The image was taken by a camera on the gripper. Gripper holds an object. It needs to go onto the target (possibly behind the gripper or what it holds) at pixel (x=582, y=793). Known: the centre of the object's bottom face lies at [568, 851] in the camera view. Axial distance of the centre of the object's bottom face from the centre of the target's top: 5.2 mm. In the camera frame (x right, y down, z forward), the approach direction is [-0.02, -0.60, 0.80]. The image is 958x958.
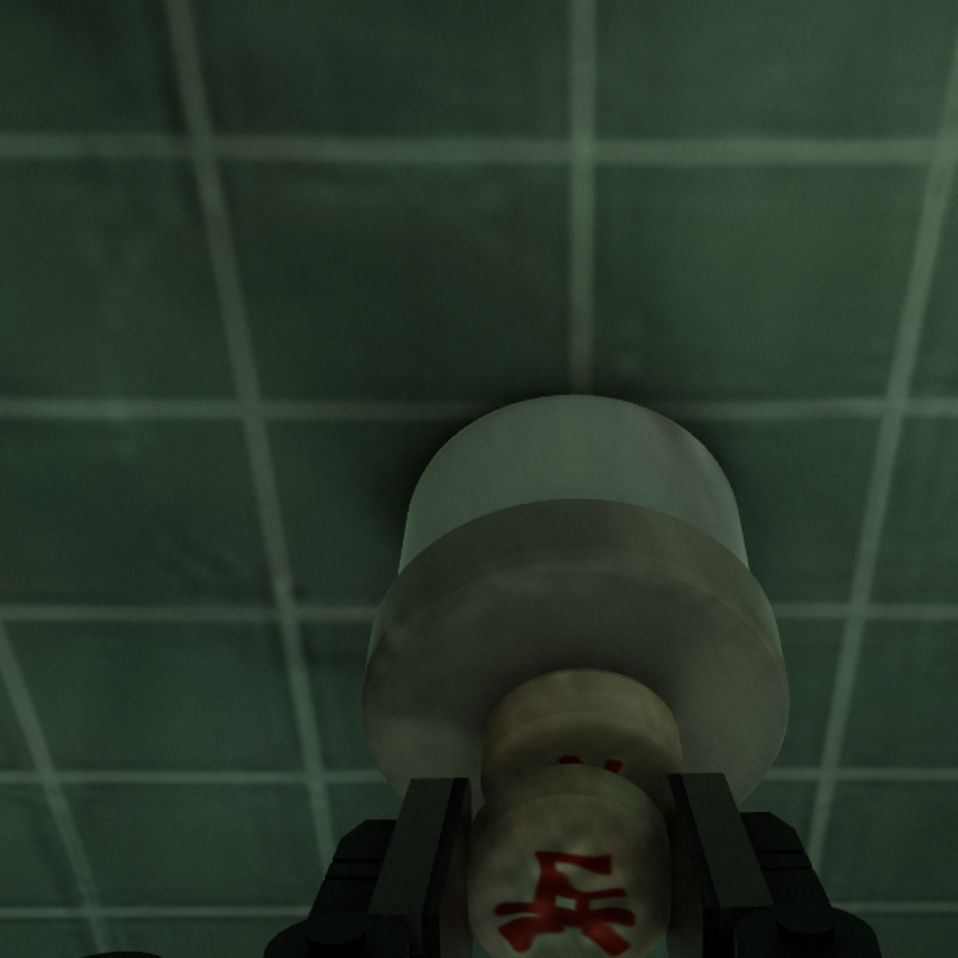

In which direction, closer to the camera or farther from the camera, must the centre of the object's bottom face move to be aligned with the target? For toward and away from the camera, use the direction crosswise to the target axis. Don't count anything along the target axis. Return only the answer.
Closer
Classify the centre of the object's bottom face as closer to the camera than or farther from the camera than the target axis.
Farther
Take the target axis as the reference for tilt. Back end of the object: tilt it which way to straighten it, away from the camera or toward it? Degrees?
Away from the camera, 19°
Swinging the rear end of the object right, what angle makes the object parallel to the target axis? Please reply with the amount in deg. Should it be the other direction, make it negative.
-1
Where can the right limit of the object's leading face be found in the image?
[671, 849]
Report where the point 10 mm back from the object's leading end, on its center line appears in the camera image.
[569, 898]
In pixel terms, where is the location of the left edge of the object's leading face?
[465, 853]
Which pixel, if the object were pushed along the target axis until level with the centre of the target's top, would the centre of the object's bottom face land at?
[568, 818]
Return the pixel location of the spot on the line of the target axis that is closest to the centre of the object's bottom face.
[582, 826]
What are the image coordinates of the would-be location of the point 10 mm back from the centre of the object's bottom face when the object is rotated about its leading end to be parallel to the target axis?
[568, 920]
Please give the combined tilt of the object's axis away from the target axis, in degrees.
19 degrees
